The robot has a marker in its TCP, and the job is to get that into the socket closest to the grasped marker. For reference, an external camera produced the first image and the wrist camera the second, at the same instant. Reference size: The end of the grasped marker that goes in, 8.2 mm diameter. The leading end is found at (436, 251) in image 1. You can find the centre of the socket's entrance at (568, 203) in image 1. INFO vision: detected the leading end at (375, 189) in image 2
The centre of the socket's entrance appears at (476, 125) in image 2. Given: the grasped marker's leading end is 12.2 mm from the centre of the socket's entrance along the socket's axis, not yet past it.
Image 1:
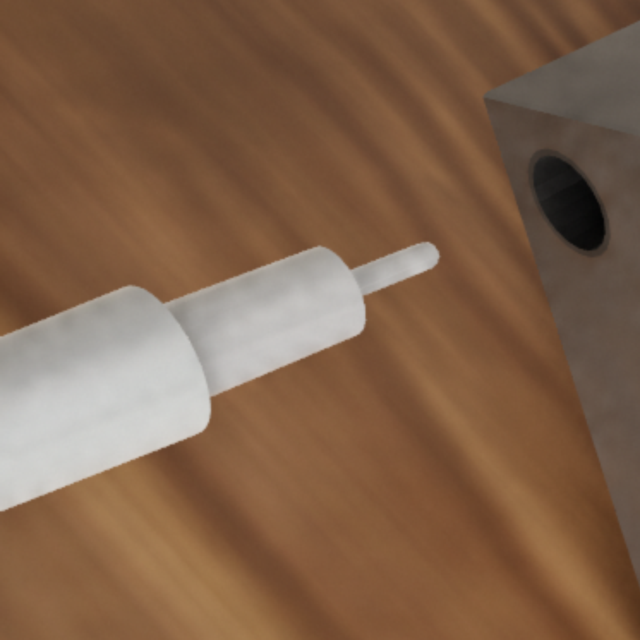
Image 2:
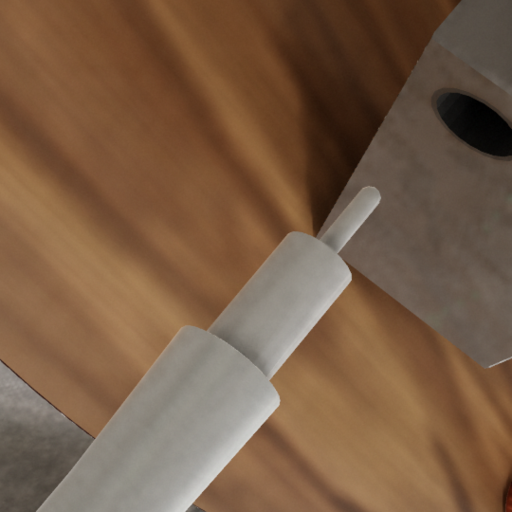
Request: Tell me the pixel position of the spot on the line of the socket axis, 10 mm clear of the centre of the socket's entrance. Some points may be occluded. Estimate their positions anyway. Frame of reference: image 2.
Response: (415, 195)

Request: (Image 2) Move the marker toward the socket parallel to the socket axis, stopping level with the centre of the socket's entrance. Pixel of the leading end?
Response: (448, 103)

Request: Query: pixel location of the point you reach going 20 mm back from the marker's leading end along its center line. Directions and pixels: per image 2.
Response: (260, 328)

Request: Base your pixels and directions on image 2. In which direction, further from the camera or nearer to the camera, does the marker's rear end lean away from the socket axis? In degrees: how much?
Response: nearer, 6.9°

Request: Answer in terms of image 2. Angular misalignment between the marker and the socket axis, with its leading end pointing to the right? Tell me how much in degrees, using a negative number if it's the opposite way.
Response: -0.8

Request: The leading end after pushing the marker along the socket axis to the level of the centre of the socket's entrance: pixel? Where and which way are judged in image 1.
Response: (543, 194)

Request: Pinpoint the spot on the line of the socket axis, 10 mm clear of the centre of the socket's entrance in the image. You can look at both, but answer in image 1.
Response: (481, 251)

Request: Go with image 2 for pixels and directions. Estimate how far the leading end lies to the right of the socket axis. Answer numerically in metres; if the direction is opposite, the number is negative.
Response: -0.0037

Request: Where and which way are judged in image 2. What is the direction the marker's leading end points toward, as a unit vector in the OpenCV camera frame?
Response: [0.65, -0.75, 0.13]

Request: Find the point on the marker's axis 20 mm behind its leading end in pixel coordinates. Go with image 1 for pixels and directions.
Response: (225, 334)

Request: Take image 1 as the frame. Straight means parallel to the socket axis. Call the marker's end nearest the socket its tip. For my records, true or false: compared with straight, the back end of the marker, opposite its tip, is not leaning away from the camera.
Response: True

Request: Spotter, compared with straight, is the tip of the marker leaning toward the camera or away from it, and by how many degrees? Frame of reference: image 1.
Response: Away from the camera, 4.0°
